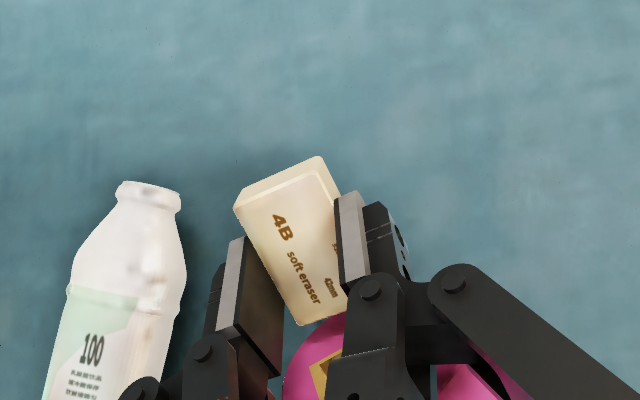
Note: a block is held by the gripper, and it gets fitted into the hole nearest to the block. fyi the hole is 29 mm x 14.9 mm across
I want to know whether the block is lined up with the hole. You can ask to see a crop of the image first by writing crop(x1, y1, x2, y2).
crop(210, 50, 560, 400)
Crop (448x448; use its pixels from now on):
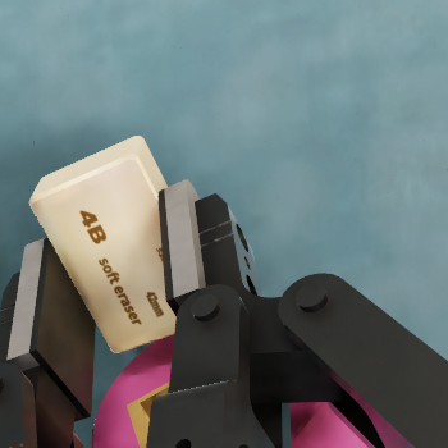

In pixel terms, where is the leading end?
(168, 325)

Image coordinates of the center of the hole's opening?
(205, 389)

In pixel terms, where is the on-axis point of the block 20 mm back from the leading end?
(130, 255)

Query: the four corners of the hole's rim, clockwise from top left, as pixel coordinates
(139, 402), (252, 339), (275, 375), (153, 443)

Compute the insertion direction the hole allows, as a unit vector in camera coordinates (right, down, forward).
[0.45, 0.81, 0.39]

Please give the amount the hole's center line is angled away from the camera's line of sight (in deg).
53°

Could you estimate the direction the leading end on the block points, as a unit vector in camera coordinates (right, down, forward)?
[0.44, 0.84, 0.31]

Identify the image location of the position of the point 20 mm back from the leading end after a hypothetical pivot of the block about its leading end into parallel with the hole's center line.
(130, 259)

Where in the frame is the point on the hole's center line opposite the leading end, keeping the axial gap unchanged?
(192, 368)

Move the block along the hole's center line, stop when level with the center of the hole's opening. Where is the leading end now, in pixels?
(179, 344)

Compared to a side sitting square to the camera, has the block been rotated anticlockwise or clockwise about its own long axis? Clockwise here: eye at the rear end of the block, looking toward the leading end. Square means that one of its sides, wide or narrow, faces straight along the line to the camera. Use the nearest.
clockwise

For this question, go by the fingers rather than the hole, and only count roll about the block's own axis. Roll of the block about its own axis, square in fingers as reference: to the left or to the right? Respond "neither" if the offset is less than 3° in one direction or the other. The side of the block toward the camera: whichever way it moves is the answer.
neither

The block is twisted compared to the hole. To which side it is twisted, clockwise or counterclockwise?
Clockwise

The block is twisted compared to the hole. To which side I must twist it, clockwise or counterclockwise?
Counterclockwise

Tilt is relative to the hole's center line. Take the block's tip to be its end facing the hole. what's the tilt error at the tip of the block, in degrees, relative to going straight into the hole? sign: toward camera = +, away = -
+5°

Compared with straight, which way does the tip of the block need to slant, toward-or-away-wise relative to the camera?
Away from the camera

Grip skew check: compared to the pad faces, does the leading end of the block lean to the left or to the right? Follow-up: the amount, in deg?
right, 1°

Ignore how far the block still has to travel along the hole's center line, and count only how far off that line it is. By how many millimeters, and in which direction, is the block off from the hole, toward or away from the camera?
20.0 mm away from the camera

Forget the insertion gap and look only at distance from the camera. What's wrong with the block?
Too far from the camera.
